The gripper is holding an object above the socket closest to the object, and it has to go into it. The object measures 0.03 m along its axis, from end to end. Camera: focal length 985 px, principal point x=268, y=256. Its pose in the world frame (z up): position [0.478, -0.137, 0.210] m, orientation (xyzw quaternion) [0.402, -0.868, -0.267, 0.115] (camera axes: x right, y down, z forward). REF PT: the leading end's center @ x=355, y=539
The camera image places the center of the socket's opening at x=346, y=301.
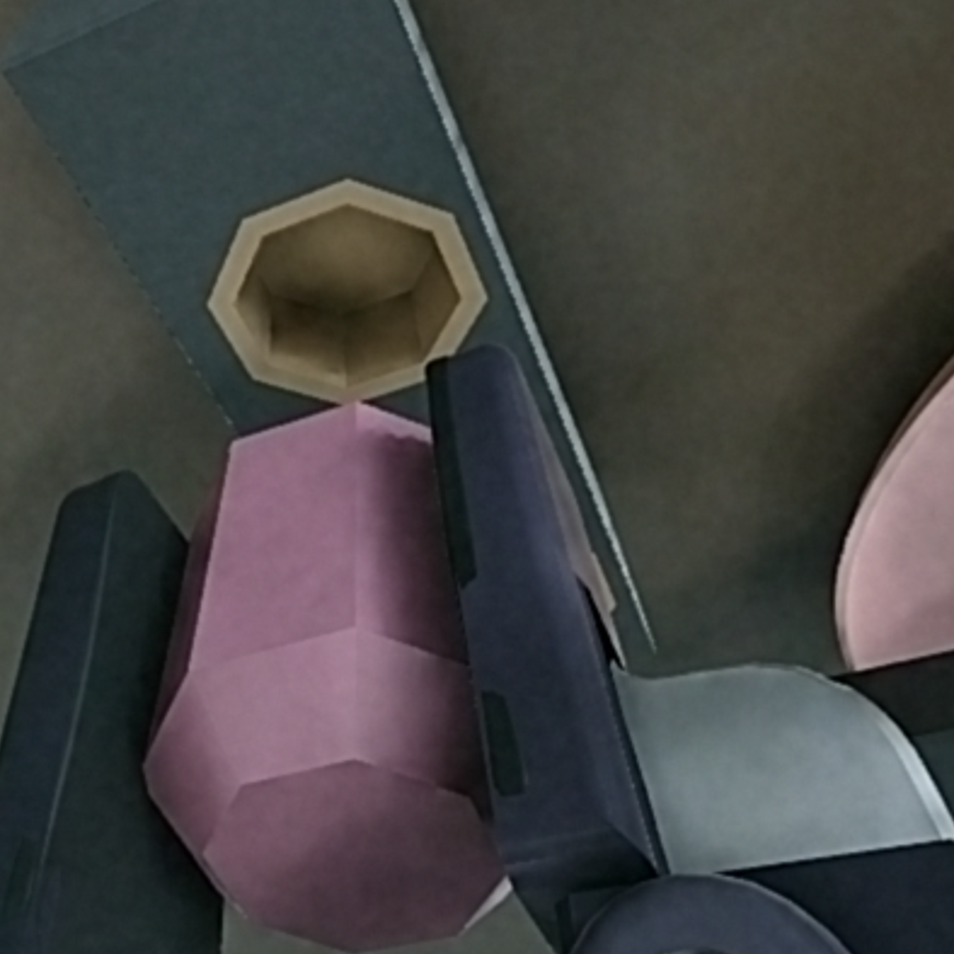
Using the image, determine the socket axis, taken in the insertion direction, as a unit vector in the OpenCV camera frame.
[0.02, -0.56, 0.83]
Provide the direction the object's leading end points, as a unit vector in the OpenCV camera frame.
[0.08, -0.43, 0.90]
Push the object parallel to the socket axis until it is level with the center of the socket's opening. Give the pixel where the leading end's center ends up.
x=333, y=240
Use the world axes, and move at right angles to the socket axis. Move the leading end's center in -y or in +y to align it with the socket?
+y
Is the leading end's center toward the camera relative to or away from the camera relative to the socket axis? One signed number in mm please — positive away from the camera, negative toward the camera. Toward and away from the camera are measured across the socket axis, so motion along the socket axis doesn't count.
-10
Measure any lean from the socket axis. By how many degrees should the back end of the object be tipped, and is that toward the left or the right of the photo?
3°, toward the right.
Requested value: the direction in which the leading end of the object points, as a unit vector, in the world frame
[-0.15, 0.04, -0.99]
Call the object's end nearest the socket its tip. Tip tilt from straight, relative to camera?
9° away from the camera.
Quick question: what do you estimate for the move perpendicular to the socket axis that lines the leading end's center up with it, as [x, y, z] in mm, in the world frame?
[-9.1, 4.9, 0.0]
